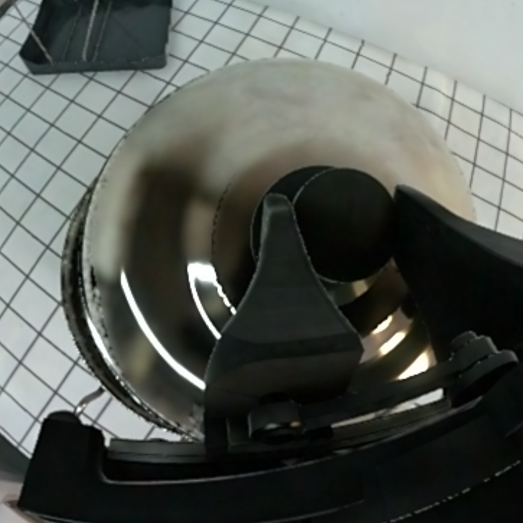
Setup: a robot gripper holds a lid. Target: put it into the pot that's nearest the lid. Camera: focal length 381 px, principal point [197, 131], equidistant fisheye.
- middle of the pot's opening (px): [233, 265]
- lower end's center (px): [294, 251]
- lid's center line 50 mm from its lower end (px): [324, 238]
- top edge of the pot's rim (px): [227, 113]
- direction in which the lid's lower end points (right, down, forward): [0.02, 0.39, 0.92]

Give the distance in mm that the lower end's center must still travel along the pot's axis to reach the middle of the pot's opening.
Unclear from nearly end-on: probably 33 to 58 mm. A side view would settle it.

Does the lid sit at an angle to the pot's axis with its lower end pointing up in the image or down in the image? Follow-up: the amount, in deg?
up, 7°

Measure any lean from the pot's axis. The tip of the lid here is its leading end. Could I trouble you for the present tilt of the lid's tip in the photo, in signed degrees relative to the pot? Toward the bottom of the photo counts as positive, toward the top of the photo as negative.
-7°

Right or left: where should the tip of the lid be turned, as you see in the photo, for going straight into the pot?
right

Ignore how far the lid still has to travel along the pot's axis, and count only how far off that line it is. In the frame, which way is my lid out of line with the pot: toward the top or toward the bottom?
bottom

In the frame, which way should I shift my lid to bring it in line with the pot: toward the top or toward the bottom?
top
